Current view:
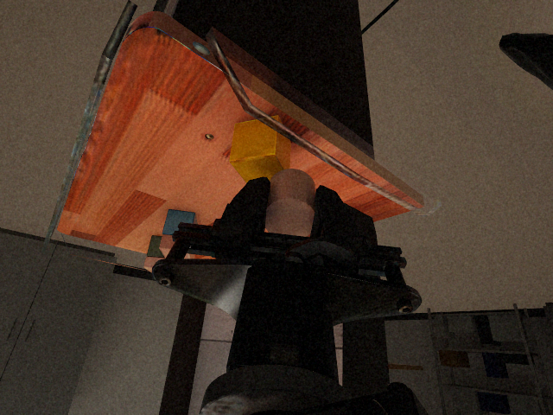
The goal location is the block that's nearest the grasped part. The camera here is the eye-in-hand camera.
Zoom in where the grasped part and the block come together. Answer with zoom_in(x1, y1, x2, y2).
zoom_in(180, 70, 390, 280)
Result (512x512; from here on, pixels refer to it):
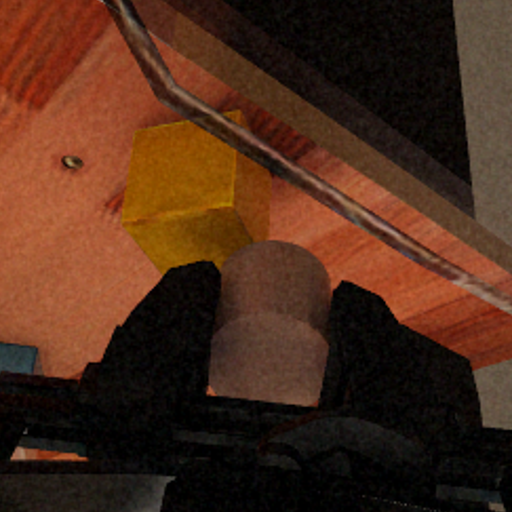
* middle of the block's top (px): (196, 247)
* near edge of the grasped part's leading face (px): (280, 239)
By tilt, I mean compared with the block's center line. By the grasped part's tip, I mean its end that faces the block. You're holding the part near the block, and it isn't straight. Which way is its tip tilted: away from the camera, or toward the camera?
away
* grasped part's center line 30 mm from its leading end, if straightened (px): (266, 403)
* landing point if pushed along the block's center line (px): (274, 260)
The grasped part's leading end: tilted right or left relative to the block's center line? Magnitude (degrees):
right, 2°
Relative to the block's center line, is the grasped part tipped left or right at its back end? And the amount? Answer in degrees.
left, 2°
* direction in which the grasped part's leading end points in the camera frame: [0.08, -0.60, 0.80]
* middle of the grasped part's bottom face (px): (272, 290)
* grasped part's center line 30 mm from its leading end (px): (267, 367)
